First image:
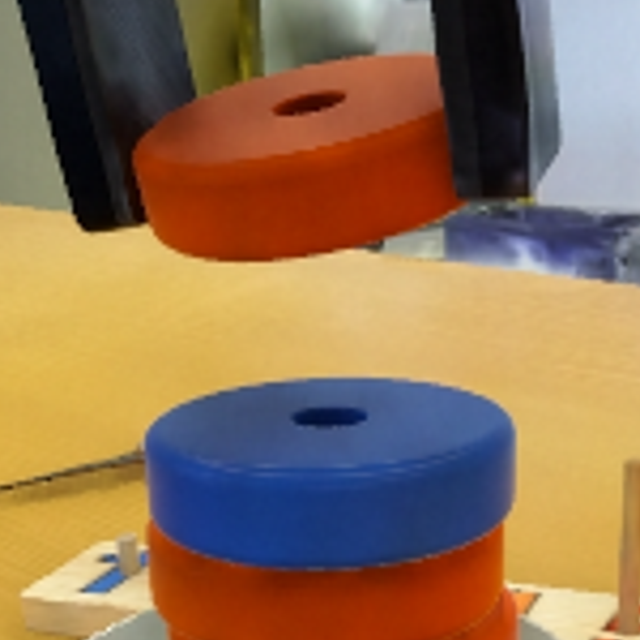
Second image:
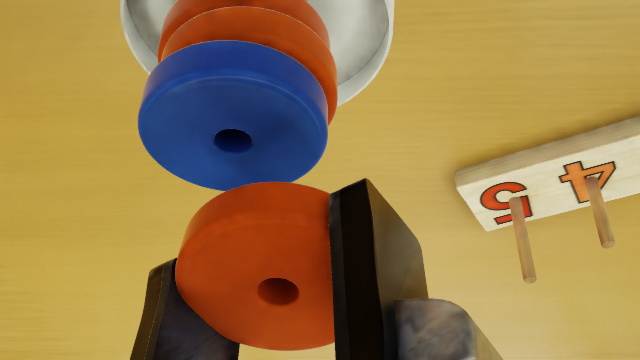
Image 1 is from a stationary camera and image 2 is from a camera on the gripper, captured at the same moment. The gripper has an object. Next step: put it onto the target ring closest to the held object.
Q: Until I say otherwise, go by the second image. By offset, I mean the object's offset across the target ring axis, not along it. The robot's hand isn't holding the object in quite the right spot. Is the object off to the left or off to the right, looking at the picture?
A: It's off to the right.
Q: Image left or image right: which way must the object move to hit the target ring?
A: Image left
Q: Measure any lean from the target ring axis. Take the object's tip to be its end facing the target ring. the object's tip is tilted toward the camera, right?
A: no
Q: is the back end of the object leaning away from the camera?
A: no
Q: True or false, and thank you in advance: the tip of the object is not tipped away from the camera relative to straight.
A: False
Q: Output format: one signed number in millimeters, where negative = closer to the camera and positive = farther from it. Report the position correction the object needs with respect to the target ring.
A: -7.8
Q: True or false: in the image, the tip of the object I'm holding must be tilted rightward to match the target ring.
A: False
